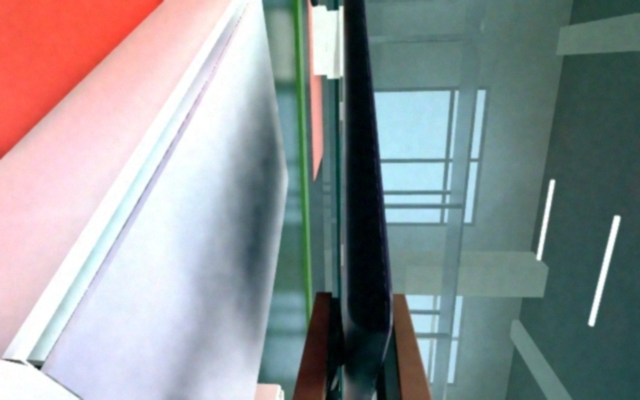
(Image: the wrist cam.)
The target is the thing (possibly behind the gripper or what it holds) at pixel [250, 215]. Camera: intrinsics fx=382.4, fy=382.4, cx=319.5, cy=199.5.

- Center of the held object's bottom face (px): [343, 190]
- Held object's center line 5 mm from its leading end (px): [355, 190]
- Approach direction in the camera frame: [-1.00, 0.00, 0.08]
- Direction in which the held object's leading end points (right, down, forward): [-1.00, 0.00, 0.06]
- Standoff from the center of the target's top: 36.6 mm
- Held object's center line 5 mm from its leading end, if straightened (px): [355, 190]
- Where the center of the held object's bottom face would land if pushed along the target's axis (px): [257, 191]
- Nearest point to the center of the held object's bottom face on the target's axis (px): [343, 215]
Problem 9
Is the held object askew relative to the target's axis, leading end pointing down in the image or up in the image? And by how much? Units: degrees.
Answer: 0°
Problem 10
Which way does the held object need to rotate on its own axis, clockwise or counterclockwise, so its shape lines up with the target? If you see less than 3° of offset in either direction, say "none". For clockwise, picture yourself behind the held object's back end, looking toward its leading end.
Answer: Clockwise
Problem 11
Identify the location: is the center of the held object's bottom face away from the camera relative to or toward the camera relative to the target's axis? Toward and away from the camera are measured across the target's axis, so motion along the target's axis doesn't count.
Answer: Away
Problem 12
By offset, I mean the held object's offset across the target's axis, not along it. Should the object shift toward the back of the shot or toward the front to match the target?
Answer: Toward the front
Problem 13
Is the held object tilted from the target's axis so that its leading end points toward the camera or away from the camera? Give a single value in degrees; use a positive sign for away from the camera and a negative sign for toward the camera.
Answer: -1
